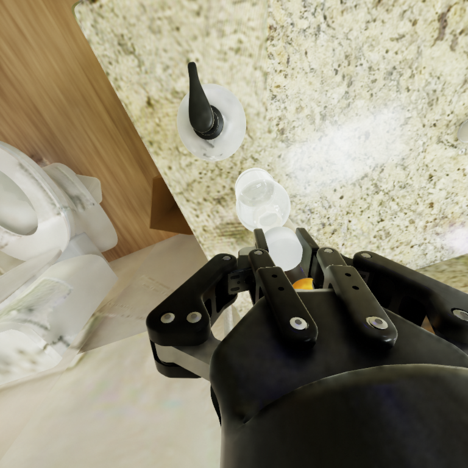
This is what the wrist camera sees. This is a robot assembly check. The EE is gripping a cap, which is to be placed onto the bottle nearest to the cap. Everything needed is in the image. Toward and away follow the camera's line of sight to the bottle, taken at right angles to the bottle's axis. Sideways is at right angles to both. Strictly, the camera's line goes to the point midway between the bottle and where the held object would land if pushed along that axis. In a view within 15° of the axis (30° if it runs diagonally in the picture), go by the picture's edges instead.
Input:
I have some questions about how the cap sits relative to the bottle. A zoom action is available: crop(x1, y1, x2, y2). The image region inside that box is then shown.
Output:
crop(220, 170, 320, 270)
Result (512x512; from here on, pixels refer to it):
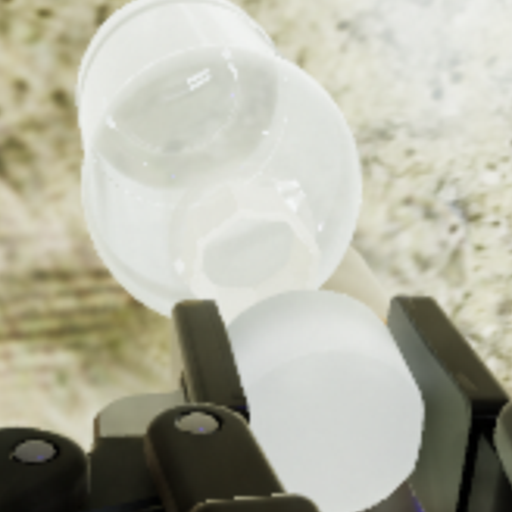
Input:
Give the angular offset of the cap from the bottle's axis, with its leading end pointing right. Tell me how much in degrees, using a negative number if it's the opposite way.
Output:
2
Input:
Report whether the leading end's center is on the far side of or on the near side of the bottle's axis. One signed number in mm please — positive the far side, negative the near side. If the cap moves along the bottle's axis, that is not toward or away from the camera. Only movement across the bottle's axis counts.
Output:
4.5
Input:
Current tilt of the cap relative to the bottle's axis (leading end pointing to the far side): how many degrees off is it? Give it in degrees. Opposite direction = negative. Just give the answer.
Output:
-3
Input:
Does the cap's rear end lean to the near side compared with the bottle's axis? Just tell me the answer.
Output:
no
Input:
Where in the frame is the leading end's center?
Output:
(300, 374)
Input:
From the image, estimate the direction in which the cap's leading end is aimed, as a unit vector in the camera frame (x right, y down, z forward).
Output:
[0.00, -0.46, 0.89]
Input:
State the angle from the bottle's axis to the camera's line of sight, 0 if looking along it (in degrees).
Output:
23 degrees
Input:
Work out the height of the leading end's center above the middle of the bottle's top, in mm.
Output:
32.7 mm
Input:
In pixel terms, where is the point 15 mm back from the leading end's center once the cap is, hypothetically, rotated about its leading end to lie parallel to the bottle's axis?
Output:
(321, 422)
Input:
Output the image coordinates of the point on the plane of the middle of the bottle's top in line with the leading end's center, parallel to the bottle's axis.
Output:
(264, 292)
